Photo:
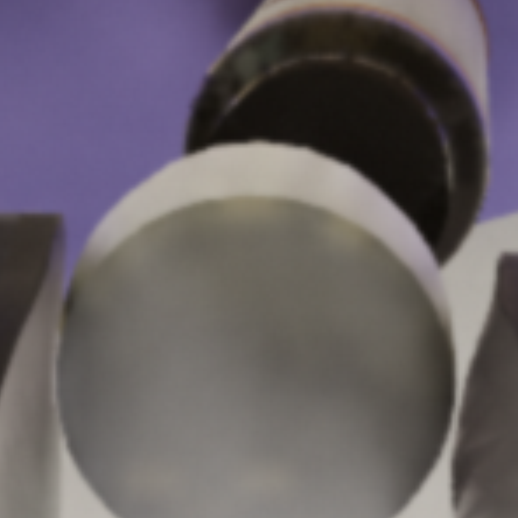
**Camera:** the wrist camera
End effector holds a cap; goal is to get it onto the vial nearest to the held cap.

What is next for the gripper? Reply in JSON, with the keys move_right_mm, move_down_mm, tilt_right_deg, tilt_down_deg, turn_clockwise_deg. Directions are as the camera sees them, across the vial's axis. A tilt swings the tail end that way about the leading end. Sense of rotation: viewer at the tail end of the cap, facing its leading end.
{"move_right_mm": 1.9, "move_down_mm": -0.7, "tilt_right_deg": -5, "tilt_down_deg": -1, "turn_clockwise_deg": 0}
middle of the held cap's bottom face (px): [257, 311]
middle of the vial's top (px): [324, 190]
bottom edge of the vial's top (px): [322, 311]
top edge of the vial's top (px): [326, 66]
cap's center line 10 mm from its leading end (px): [254, 366]
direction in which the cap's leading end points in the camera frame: [0.06, -0.23, 0.97]

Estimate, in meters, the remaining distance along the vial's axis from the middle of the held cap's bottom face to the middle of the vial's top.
Unclear from nearly end-on: roughly 0.023 to 0.038 m. A side view would settle it.
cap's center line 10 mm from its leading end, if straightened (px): [238, 364]
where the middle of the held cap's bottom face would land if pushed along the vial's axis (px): [298, 199]
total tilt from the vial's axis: 5°
